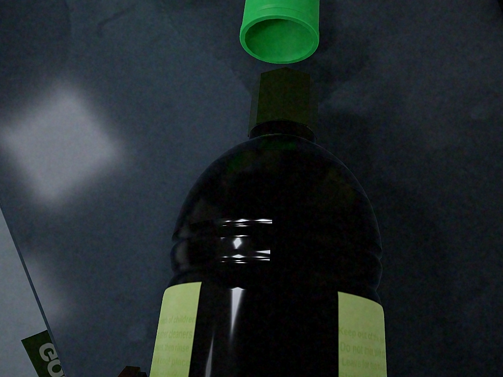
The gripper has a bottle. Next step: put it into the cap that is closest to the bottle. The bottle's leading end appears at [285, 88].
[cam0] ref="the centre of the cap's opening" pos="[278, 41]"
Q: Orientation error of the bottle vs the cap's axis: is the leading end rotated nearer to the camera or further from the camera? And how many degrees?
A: 7.4° further
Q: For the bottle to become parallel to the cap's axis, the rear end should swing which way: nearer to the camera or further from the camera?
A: Further
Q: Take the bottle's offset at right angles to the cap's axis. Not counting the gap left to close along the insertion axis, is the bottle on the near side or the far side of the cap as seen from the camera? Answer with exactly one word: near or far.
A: far
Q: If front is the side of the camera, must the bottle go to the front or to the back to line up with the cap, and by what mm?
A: To the front, 4.6 mm.
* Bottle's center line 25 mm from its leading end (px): [281, 146]
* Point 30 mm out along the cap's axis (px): [272, 112]
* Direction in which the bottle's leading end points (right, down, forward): [0.08, -0.91, 0.40]
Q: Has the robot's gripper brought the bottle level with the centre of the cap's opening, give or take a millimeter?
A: No
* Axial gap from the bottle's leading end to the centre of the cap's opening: 17.3 mm
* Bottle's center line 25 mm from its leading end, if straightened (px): [280, 149]
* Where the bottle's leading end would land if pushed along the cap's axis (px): [288, 49]
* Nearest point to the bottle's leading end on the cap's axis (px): [275, 81]
